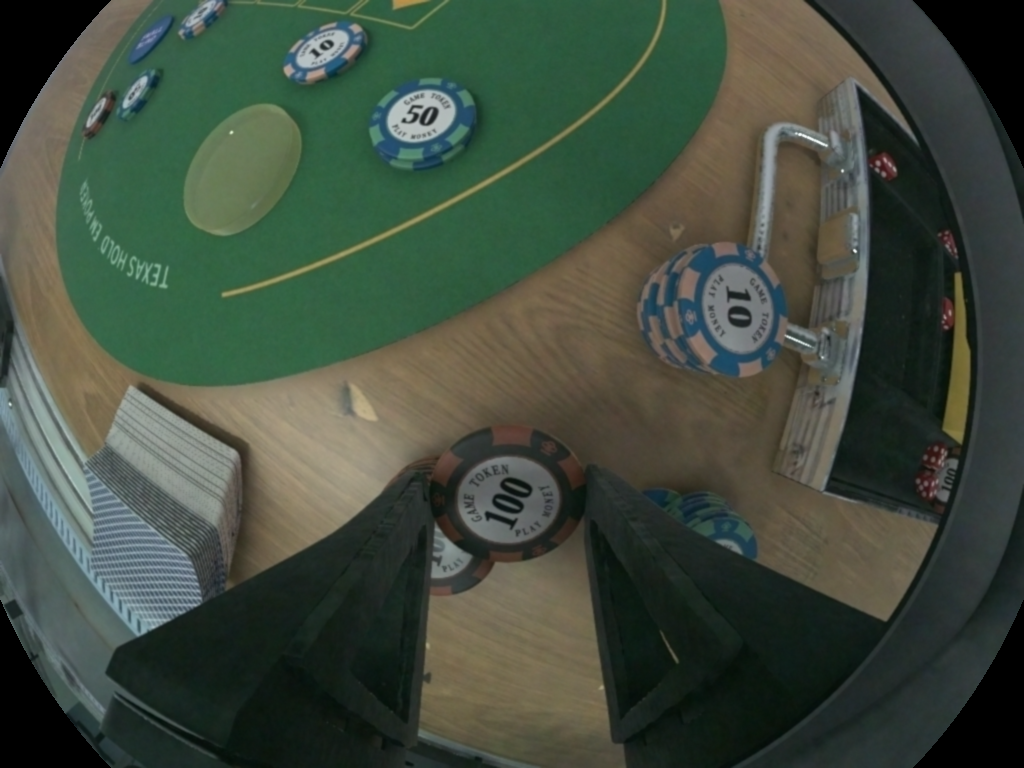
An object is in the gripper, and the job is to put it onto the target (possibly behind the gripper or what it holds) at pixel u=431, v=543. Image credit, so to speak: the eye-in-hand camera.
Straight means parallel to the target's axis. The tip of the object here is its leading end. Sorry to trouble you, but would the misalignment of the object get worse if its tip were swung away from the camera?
No

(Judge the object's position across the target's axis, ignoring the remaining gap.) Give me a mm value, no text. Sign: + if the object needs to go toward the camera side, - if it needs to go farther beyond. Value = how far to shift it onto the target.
-23.8

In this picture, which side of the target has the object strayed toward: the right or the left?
It has strayed toward the right.

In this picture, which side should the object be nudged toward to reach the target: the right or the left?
It should be nudged toward the left.

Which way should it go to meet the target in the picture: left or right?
Left

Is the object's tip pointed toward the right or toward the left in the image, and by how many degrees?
Toward the left, 3°

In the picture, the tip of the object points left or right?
left
